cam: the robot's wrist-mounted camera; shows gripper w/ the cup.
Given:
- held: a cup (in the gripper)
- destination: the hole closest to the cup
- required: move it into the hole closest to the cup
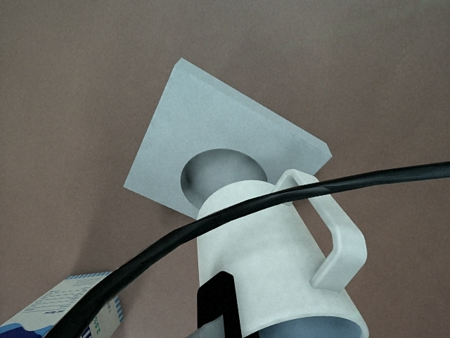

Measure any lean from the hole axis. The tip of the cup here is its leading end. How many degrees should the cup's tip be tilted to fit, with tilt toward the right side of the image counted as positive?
13.4°

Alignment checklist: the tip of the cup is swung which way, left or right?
left

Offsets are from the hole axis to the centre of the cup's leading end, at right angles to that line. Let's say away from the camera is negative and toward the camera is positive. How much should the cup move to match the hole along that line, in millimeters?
+4.9 mm

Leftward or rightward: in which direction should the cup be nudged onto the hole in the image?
Leftward

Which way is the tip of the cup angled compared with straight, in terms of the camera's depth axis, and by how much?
Away from the camera, 5.1°

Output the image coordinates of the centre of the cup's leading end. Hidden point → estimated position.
(244, 218)

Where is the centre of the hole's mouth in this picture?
(223, 186)

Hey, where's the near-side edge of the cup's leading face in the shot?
(248, 179)

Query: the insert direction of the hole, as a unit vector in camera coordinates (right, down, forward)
[0.09, -0.58, 0.81]

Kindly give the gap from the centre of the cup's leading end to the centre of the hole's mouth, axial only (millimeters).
32.9 mm

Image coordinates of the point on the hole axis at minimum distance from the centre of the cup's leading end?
(220, 212)

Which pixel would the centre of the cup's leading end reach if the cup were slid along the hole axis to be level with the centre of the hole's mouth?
(245, 192)
